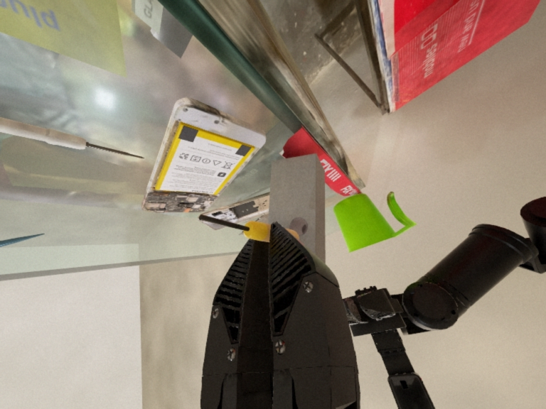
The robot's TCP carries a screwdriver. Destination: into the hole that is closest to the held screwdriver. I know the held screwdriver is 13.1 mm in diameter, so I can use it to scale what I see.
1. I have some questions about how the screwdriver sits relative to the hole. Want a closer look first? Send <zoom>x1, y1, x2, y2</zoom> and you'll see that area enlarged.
<zoom>240, 180, 340, 280</zoom>
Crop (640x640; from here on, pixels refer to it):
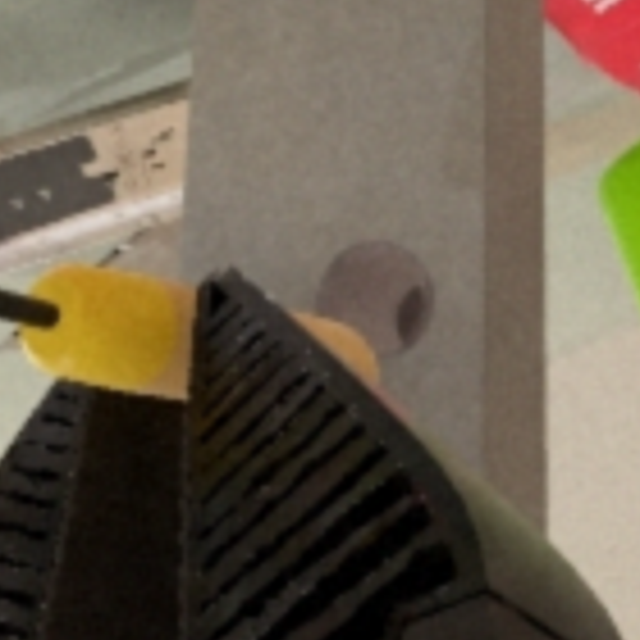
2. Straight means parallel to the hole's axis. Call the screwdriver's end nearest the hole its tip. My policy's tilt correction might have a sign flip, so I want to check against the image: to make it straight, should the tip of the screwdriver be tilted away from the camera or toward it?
The tip should be tilted away from the camera.
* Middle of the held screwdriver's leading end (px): (345, 373)
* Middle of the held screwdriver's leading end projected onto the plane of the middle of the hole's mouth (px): (383, 378)
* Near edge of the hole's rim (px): (426, 311)
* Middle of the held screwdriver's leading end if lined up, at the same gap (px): (336, 286)
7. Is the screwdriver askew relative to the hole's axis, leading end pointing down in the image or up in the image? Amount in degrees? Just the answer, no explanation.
0.2° down
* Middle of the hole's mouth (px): (374, 299)
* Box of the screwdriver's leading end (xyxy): [310, 334, 380, 411]
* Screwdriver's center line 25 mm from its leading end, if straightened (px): (275, 362)
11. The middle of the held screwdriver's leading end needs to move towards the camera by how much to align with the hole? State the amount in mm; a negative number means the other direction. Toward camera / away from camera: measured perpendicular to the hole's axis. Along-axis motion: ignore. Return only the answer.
-4.2
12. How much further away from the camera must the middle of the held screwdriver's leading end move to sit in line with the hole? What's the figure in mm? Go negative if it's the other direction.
+4.2
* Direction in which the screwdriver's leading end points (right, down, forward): [0.55, 0.24, 0.80]
